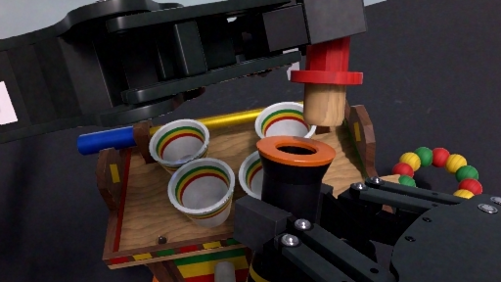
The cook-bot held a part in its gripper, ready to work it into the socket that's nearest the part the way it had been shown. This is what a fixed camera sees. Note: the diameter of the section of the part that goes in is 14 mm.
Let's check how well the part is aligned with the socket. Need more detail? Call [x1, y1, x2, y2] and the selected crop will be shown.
[220, 30, 390, 200]
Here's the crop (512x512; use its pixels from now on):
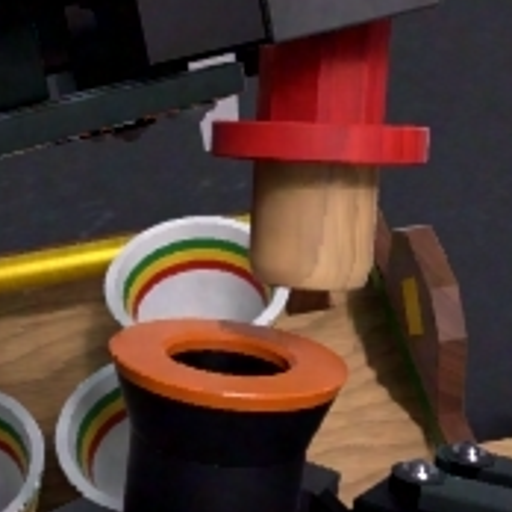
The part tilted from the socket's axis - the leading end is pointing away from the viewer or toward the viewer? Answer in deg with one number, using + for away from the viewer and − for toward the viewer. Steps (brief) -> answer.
If it were straight, the part would be seen about 76° from end-on
It's seen about 83° from end-on
Its tail end leans 83 - 76 = 7° away from the viewer, so its leading end points toward the viewer
Final answer: -7
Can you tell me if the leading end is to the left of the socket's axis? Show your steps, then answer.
Leading end at (308, 283), socket at (228, 353)
Gap along the axis ≈ 8.9 mm
Pushed straight in, it lands at (297, 357)
Its miss has a component of 69.5 px to the right
Scale that way ≈ 8.67 px/mm
Offset = 69.5 / 8.67 = 8.0 mm
Final answer: No
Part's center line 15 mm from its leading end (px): (317, 150)
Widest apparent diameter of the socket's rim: 127 px
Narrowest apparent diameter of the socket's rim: 38 px
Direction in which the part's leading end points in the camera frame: [-0.04, 0.98, 0.17]
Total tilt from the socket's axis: 8°
